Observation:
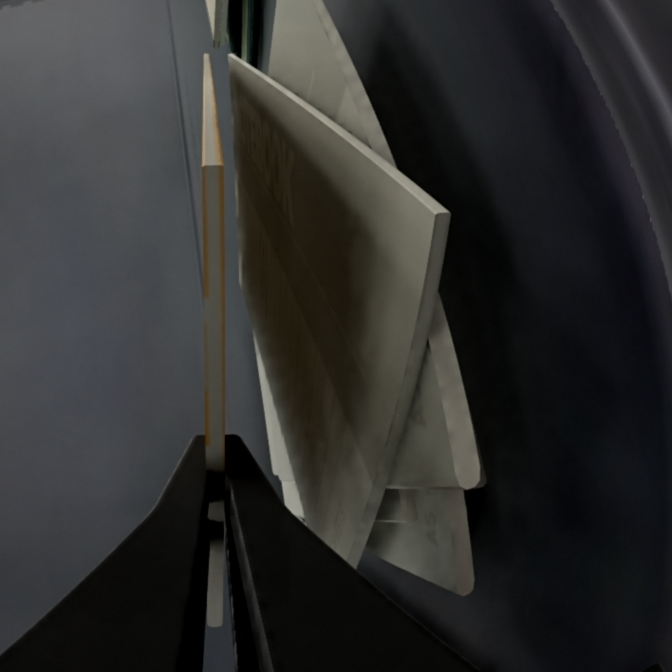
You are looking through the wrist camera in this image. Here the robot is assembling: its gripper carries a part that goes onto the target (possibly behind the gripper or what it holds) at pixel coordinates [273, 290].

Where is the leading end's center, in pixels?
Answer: [215, 271]
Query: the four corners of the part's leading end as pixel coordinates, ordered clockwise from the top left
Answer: [208, 53], [223, 164], [222, 626], [214, 291]
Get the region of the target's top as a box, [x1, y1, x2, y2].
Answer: [227, 81, 414, 611]
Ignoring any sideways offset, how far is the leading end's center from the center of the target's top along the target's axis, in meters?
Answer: 0.0211 m
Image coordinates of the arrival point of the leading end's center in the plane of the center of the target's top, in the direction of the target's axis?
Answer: [273, 264]
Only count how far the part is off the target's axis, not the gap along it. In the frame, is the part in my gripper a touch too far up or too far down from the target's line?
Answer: up
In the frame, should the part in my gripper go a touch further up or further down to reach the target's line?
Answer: down
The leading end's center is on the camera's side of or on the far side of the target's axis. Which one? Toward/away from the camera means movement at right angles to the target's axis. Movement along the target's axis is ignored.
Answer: camera's side
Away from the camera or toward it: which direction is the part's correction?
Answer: Away from the camera.
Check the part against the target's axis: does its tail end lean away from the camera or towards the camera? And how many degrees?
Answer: away, 3°
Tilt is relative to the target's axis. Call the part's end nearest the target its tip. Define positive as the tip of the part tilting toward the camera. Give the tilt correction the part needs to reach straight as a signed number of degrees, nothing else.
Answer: -3
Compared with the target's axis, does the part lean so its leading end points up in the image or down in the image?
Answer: down
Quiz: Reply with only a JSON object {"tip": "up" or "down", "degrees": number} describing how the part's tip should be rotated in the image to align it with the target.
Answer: {"tip": "up", "degrees": 5}
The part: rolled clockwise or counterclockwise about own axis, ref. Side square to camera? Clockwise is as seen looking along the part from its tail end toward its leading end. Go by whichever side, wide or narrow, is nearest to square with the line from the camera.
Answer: clockwise
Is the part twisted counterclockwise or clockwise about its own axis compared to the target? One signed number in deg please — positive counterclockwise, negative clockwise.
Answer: 2
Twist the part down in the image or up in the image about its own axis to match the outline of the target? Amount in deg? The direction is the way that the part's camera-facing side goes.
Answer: down, 2°
